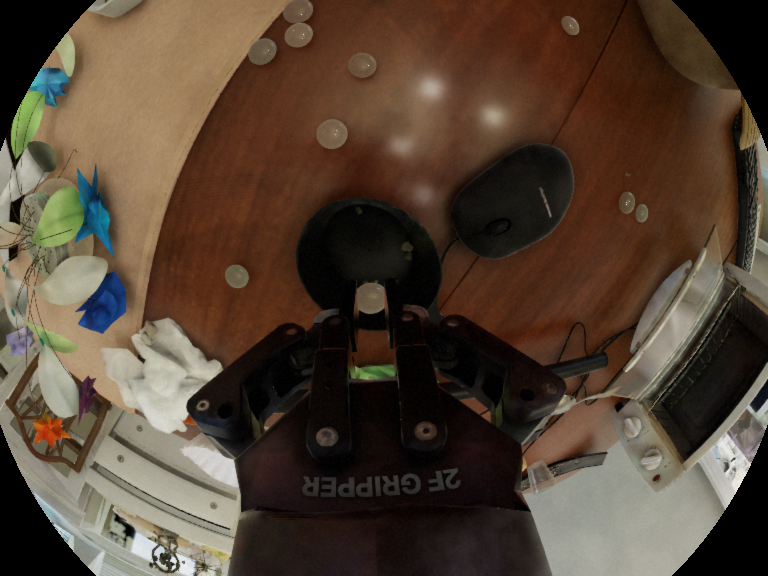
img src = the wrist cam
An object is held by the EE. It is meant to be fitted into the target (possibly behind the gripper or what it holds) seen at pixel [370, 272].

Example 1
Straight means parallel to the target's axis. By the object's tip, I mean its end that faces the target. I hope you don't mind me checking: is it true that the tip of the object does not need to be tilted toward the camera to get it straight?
Yes

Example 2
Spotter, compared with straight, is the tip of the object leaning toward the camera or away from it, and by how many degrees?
Toward the camera, 6°

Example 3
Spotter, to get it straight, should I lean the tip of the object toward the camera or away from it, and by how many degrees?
Away from the camera, 6°

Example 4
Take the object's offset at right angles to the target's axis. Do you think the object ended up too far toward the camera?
No

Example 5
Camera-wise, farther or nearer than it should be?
Farther
